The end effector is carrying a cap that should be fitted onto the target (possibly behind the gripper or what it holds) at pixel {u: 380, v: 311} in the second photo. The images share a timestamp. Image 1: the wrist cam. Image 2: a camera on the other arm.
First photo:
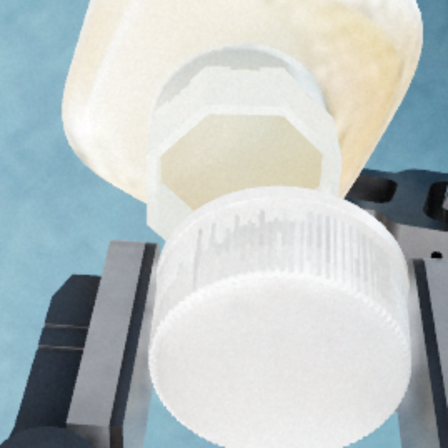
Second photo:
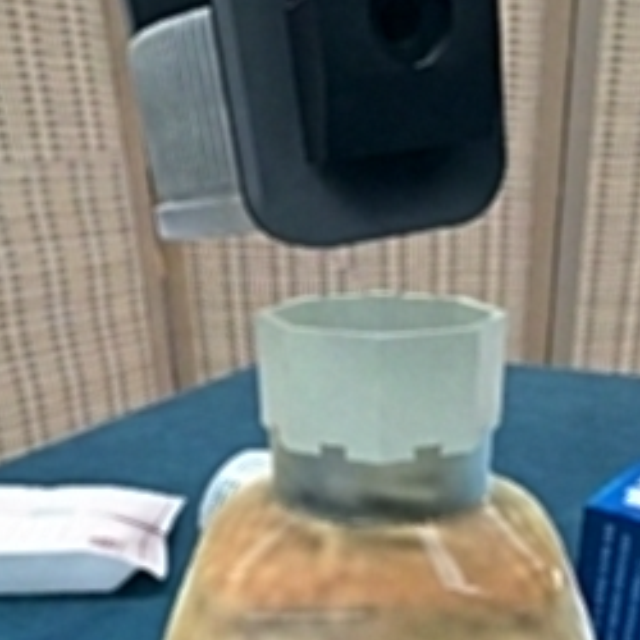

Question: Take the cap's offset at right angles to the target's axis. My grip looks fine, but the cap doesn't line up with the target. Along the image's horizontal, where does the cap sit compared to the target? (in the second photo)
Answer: To the left of it.
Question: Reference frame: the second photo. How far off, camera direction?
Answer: 8.7 mm too close to the camera.
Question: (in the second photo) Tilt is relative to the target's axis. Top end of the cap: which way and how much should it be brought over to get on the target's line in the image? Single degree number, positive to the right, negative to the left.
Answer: 8°
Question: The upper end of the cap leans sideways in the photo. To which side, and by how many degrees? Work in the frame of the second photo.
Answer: Left, 8°
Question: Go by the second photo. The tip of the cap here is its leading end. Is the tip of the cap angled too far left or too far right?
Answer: Too far right
